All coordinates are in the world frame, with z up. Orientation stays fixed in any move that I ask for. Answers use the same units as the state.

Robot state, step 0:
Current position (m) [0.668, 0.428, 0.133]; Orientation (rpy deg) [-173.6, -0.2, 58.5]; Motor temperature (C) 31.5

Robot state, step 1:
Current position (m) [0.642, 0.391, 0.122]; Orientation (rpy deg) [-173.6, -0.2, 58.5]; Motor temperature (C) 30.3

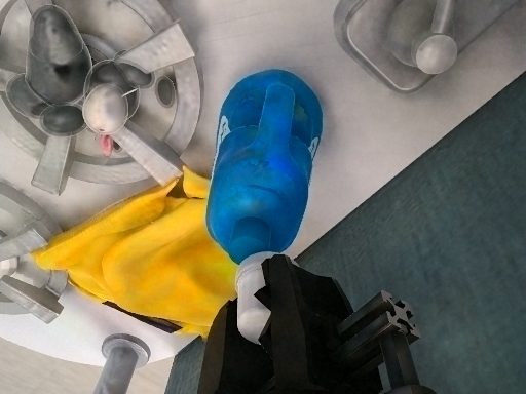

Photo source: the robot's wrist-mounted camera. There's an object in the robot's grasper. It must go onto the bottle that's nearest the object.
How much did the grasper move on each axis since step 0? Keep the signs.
[-0.026, -0.037, -0.011]
